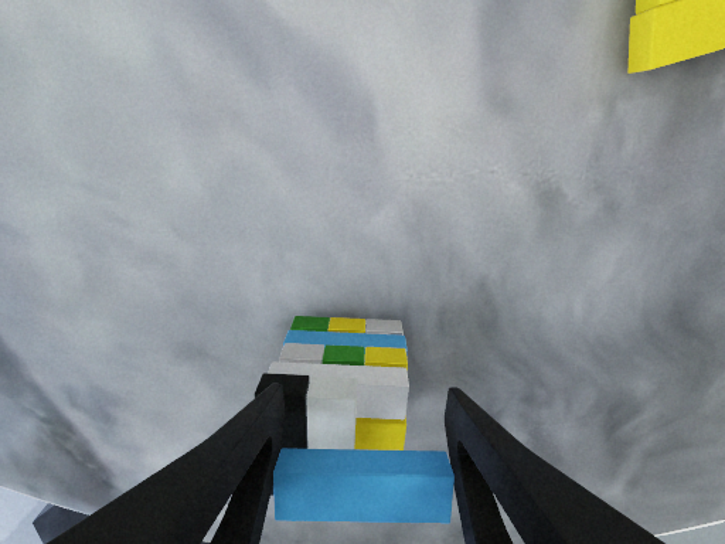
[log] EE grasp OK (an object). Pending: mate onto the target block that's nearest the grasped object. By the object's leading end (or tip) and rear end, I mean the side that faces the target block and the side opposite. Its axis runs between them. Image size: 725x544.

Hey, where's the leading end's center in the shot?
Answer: [363, 471]

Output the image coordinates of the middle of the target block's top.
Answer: [379, 439]

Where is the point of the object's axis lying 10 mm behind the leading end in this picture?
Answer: [363, 498]

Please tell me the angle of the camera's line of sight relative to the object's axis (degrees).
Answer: 41.8°

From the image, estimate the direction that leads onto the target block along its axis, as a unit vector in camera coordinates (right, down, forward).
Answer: [0.02, -0.41, 0.91]

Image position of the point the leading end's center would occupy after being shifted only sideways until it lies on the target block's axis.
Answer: [381, 494]

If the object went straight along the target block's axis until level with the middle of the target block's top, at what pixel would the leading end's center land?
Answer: [364, 417]

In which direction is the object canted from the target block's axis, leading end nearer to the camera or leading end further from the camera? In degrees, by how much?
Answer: further, 13.1°

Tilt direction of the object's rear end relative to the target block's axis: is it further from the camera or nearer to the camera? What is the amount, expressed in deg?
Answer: nearer, 13.1°

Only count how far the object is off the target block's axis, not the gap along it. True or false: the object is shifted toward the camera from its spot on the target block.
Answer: True

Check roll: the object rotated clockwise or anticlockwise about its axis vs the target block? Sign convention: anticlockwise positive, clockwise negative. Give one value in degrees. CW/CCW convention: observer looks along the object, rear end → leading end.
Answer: 0.6

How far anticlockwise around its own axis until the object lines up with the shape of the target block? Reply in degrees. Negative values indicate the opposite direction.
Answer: -0.6

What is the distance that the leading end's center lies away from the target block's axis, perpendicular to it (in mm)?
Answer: 12.6 mm

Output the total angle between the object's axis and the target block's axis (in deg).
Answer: 13.2°
